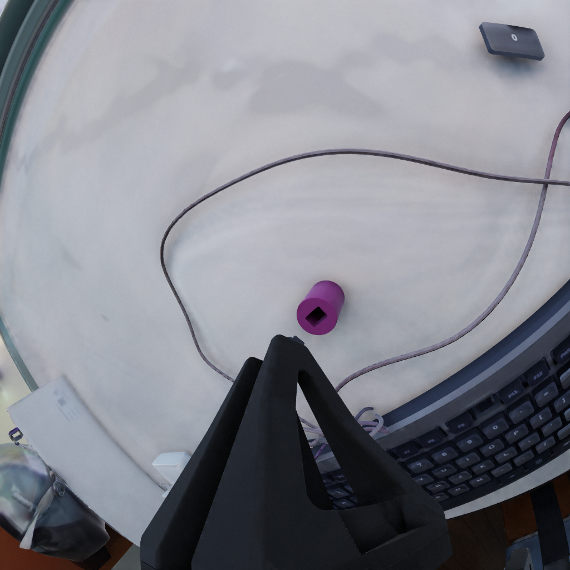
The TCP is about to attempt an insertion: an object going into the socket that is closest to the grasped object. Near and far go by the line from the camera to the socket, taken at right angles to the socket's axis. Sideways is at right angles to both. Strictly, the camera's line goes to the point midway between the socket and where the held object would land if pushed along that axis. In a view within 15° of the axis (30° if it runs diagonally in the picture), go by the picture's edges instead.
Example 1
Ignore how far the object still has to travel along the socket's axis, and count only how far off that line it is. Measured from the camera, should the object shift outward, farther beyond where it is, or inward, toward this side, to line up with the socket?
Inward
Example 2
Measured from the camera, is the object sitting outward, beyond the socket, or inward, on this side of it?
Outward
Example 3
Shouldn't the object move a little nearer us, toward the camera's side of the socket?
Yes
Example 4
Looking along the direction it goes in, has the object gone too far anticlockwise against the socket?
Yes
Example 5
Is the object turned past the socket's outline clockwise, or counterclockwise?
counterclockwise
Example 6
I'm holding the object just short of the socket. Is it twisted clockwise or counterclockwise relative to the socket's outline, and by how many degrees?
Counterclockwise, 7.3 degrees.
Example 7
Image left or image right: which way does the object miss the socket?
Image left
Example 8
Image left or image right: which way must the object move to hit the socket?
Image right
